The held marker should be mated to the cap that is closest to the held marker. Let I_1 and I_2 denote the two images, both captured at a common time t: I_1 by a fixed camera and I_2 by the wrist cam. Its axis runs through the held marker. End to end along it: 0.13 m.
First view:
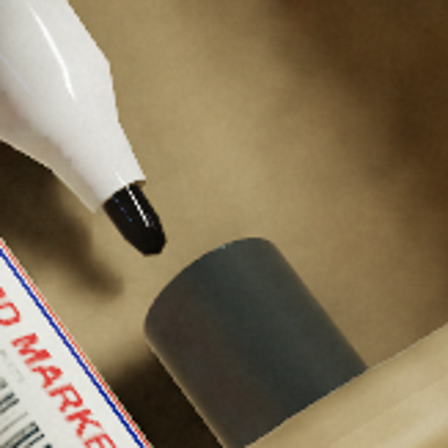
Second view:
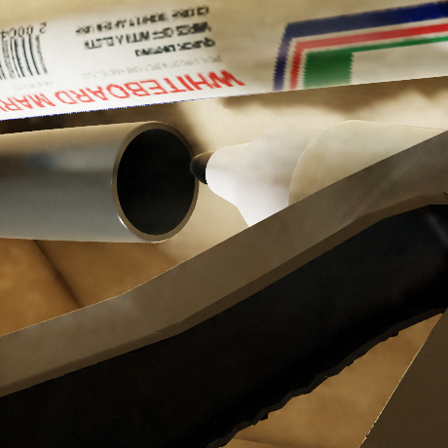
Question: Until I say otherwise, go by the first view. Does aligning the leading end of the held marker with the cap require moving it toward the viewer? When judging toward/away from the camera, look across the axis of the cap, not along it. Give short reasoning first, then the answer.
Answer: The first view: leading end at (160, 254), cap at (210, 293)
The second view: leading end at (195, 165), cap at (157, 181)
Let g be the gap along the axis, d the offset away from the first view's camera, and s the offset to the right in the first view
s ≈ -1.6 mm
In the first view it looks 5.6 mm out along the axis: 0.91 g - 0.41 d = 5.6
In the second view it looks 4.7 mm out along the axis: 0.7 g + 0.66 d + 0.28 s = 4.7
Solving: g = 6.5 mm, d = 0.9 mm
=> Yes
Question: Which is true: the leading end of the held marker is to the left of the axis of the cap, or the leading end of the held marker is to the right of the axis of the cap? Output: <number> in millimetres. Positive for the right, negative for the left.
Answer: -1.6
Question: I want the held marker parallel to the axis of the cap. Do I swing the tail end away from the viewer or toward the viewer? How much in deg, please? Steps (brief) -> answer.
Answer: Leading end at (160, 254)
20 mm back along its center line: (38, 78)
If it were straight, that would be at (45, 101)
The difference has a component of 28.9 px toward the viewer
At about 5.69 px/mm, that's 28.9 / 5.69 = 5.1 mm
Its tail end leans asin(5.1 / 20) = 15° that way, so its leading end points away from the viewer
=> 15° away
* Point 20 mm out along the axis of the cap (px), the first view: (93, 137)
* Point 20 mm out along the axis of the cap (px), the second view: (281, 177)
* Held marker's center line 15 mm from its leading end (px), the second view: (271, 179)
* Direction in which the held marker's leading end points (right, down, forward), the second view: [-0.59, -0.11, 0.80]
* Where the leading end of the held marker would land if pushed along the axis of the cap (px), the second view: (157, 166)
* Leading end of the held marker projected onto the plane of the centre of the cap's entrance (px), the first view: (198, 306)
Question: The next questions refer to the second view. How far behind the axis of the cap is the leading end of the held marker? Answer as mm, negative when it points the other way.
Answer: 0.2
